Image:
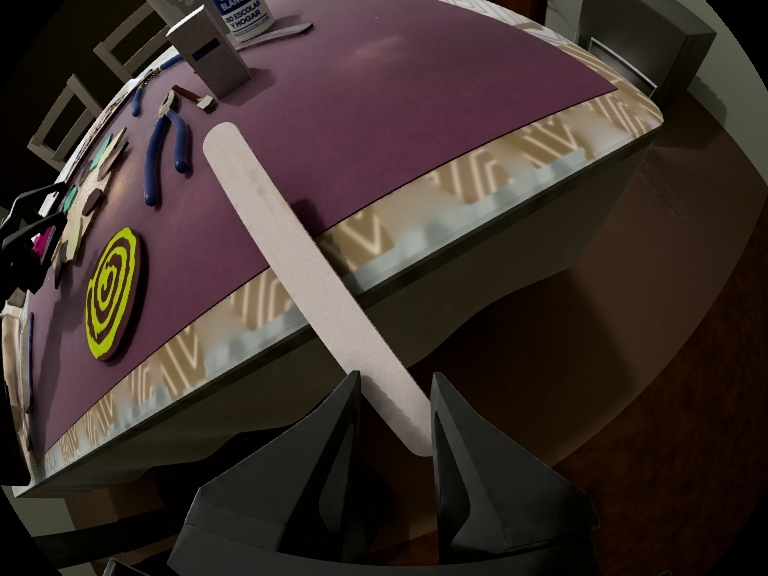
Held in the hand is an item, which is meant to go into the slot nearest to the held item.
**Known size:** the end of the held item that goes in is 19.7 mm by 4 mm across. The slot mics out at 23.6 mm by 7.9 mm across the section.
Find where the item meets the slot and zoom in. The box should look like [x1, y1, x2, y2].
[80, 10, 310, 240]
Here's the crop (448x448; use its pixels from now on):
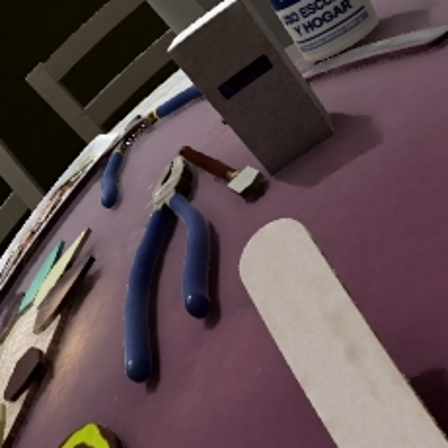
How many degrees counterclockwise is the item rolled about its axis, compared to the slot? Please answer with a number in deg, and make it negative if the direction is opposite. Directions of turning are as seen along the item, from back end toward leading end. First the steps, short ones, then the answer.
Across its leading end, its midline runs from (245, 247) to (279, 219)
Matched to the slot, that would run from (246, 247) to (278, 218)
So it's rolled about 1° clockwise
Answer: -1
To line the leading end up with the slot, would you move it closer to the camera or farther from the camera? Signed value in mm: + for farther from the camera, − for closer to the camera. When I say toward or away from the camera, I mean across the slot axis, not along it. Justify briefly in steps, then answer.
Leading end at (262, 233), slot at (245, 77)
Gap along the axis ≈ 151.4 mm
Pushed straight in, it lands at (256, 76)
Its miss has a component of 0.9 px farther from the camera
Scale that way ≈ 2.0 px/mm
Offset = 0.9 / 2.0 = 0.4 mm
Answer: -0.4
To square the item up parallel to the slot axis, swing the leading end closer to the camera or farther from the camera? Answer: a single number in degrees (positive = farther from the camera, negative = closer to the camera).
14
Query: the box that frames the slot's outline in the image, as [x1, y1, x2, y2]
[218, 55, 271, 98]
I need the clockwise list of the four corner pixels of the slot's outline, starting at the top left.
(218, 87), (262, 55), (271, 67), (228, 98)
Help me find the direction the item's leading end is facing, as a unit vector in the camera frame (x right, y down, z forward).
[-0.58, -0.81, -0.01]
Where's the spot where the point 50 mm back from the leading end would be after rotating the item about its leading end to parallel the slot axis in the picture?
(278, 363)
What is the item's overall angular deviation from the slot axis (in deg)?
22°
